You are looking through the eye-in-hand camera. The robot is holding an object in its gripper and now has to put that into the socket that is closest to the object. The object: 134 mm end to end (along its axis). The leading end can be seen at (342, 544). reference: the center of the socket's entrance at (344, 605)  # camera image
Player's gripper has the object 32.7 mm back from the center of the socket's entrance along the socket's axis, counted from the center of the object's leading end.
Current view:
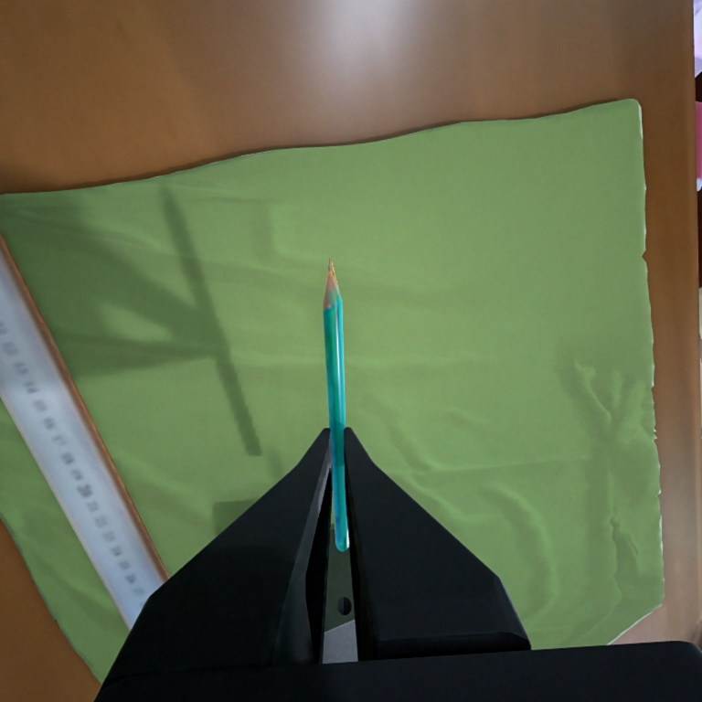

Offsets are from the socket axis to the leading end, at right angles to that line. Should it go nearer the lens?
Yes

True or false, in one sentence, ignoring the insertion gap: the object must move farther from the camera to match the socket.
False, it must not move farther from the camera.

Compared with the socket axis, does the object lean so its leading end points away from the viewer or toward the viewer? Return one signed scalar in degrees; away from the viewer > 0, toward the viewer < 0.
13

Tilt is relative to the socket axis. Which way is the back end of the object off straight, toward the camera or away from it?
Toward the camera, by 13°.

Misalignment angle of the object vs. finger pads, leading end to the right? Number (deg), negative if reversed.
0

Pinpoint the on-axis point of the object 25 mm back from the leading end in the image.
(340, 508)

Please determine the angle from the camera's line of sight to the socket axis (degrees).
39°

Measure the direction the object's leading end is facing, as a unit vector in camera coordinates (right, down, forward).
[0.02, 0.93, 0.36]

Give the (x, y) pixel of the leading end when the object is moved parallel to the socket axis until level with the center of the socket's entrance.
(343, 602)

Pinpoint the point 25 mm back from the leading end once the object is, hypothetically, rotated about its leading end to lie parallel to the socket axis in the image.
(341, 498)
